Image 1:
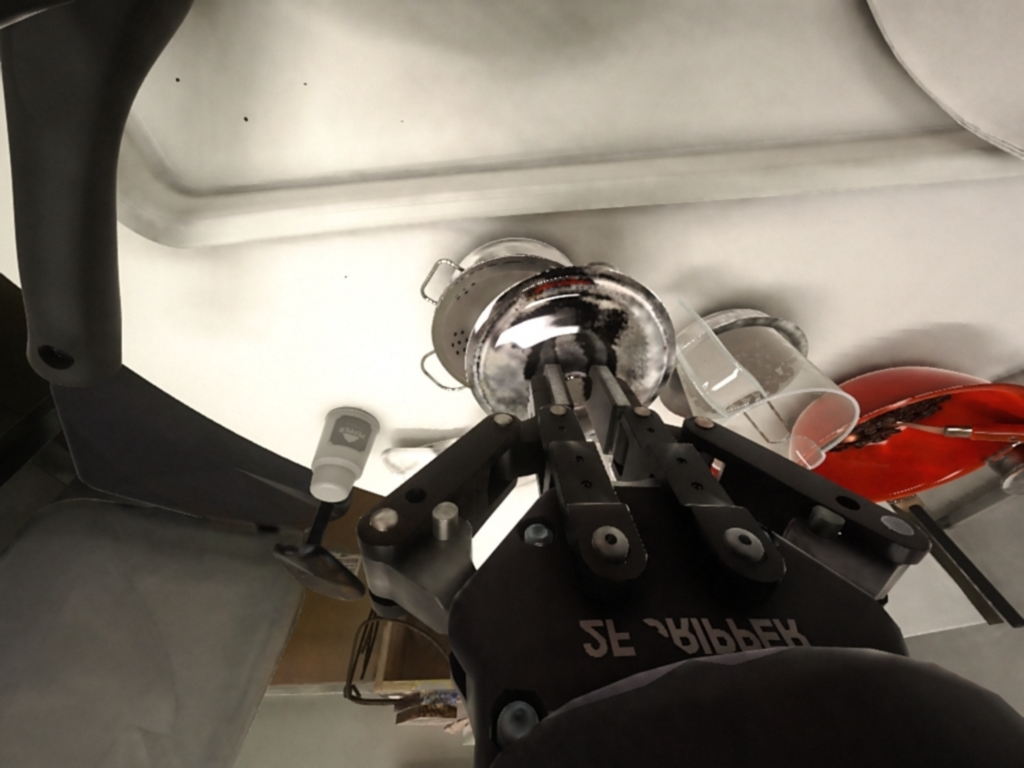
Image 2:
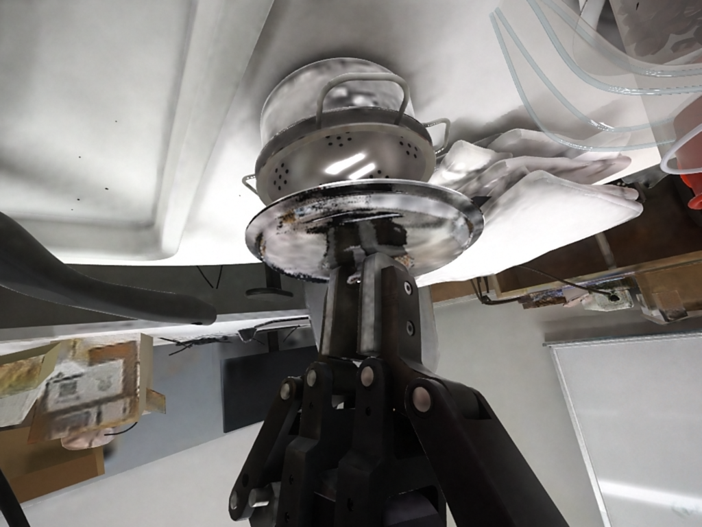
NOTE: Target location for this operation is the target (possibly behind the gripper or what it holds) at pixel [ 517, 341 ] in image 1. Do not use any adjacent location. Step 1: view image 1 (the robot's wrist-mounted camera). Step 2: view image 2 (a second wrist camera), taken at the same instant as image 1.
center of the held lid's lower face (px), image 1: (569, 367)
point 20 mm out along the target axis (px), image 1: (518, 364)
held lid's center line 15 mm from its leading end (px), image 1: (573, 386)
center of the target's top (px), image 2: (347, 187)
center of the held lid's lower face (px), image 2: (363, 245)
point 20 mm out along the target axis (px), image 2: (353, 219)
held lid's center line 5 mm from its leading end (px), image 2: (363, 256)
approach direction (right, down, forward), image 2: [-0.16, -0.96, 0.24]
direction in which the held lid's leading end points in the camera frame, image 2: [-0.05, -0.95, 0.32]
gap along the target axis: 44.9 mm
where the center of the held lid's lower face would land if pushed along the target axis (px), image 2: (347, 155)
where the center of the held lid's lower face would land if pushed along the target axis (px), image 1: (558, 313)
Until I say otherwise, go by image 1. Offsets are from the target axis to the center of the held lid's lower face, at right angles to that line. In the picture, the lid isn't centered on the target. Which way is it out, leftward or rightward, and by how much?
Rightward, 25.2 mm
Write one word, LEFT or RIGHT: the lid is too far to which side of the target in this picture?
RIGHT
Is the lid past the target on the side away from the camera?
No
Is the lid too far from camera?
No
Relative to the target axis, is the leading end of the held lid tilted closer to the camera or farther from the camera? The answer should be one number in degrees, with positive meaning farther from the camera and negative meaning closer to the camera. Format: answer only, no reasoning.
8
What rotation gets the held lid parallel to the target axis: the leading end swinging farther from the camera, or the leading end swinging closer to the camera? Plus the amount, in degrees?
closer, 8°
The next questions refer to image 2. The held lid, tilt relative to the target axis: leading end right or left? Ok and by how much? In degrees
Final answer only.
right, 6°
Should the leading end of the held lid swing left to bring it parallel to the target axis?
yes
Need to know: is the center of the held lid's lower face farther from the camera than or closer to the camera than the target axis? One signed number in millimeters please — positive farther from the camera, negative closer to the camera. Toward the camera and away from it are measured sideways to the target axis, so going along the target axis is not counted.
-29.7
